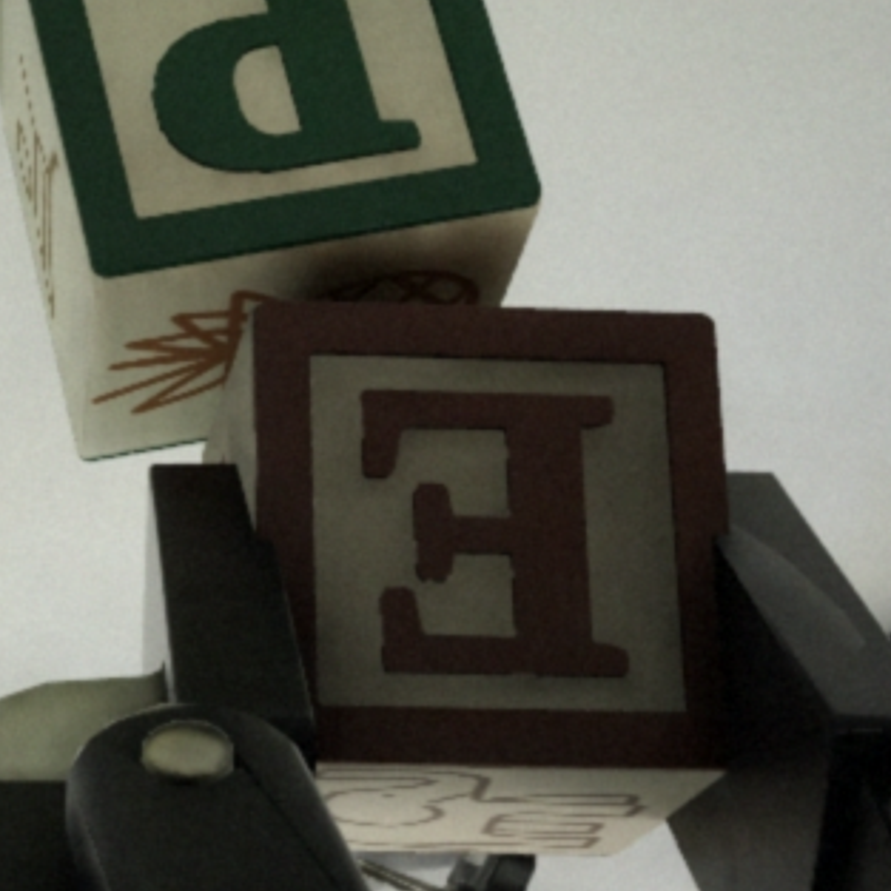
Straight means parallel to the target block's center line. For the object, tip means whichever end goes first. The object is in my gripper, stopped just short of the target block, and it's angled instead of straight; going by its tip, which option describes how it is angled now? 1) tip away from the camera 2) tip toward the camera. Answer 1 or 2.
2
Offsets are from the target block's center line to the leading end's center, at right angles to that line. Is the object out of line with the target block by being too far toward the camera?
No
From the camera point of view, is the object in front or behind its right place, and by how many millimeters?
Behind, 2.8 mm
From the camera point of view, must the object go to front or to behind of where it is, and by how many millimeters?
To front, 2.8 mm
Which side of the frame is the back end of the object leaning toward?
Left
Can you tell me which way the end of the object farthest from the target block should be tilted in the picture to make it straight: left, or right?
Right
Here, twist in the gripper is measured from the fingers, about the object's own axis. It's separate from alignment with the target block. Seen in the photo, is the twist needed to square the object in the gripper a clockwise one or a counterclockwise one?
It's a counterclockwise twist.
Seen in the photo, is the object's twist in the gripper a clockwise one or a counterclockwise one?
It's a clockwise twist.
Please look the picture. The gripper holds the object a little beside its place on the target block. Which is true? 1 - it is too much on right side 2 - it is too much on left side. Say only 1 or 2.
1
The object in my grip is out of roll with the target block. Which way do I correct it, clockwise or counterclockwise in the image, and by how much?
Counterclockwise, by 2°.
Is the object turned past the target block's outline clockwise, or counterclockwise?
clockwise
